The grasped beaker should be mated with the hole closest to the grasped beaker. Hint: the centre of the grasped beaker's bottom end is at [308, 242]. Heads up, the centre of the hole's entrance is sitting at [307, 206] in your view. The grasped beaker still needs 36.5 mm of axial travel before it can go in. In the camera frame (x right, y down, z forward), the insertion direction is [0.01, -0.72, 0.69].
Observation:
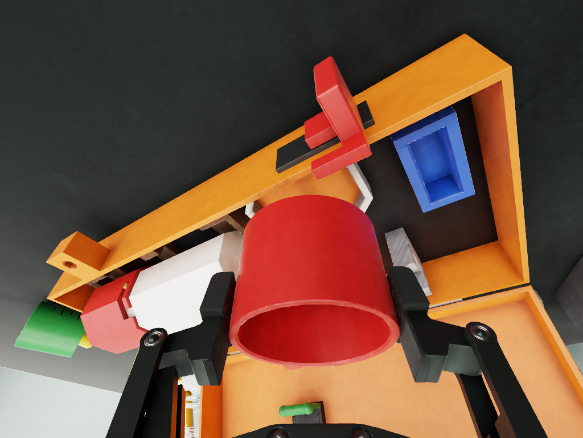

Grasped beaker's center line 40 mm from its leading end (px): [313, 335]
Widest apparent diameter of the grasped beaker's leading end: 131 px
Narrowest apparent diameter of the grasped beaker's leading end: 83 px
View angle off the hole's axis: 44 degrees
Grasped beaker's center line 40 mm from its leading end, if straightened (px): [311, 334]
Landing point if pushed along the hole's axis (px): [306, 187]
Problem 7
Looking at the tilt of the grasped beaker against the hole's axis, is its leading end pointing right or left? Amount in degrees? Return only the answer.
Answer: Left, 1 degree
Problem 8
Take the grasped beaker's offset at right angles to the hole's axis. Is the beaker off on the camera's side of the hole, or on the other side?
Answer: the camera's side
